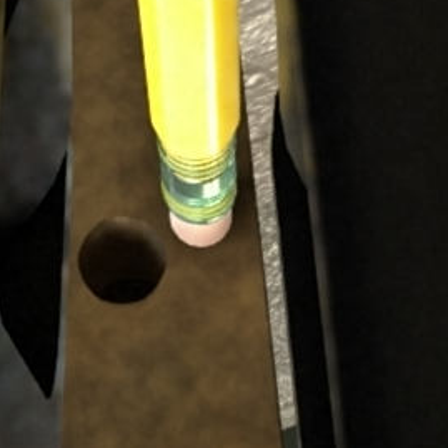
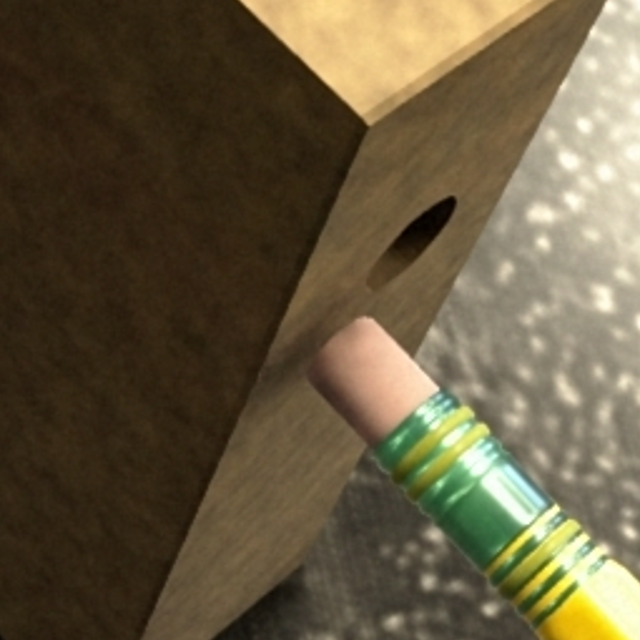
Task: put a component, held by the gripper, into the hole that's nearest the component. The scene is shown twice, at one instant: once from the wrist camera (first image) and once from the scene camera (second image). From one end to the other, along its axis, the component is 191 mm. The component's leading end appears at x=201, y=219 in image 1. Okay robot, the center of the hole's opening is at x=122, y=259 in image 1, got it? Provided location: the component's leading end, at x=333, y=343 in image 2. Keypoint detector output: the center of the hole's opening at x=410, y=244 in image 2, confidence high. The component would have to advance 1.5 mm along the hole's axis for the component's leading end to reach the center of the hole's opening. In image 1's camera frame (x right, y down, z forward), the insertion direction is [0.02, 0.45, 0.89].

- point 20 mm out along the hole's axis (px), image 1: x=112, y=201
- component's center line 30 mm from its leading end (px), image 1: x=194, y=93
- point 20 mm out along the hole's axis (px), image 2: x=616, y=442
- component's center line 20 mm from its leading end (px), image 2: x=534, y=554
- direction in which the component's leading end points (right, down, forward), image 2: [-0.69, -0.73, 0.01]
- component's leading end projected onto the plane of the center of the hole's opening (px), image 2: x=318, y=327
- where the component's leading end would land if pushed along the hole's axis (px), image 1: x=201, y=223
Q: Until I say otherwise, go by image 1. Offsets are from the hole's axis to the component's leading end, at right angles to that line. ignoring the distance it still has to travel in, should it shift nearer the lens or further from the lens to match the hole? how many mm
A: nearer the lens, 3 mm
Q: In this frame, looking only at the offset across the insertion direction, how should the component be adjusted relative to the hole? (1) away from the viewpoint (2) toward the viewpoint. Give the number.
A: 2
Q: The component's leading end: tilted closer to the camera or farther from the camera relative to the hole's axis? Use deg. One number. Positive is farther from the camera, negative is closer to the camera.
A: -4.8
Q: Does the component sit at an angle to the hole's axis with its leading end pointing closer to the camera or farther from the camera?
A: closer
